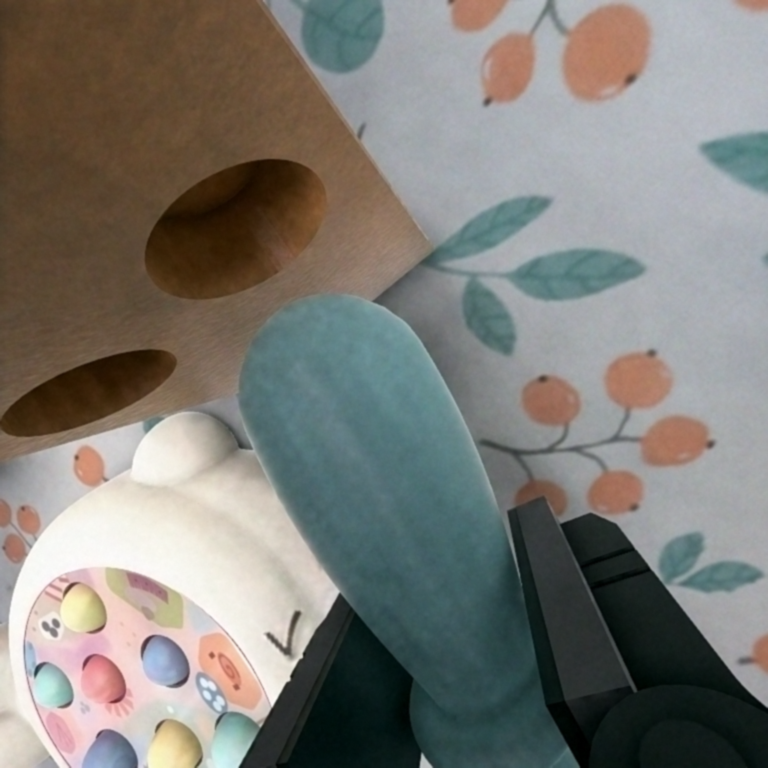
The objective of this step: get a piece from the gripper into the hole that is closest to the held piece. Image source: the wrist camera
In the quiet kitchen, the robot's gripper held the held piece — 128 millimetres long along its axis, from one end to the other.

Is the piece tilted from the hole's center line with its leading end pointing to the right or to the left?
Right
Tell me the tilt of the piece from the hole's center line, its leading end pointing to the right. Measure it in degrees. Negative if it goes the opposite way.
7
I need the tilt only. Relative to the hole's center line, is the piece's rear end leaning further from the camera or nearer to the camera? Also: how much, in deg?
1 degree nearer
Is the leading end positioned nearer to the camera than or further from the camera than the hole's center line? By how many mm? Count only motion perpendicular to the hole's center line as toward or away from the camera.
2.1 mm nearer
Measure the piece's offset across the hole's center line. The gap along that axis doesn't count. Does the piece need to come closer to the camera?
No.
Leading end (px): (295, 306)
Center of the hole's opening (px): (247, 240)
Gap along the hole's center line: 14.8 mm
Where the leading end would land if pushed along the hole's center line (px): (244, 234)
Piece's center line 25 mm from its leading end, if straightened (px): (382, 430)
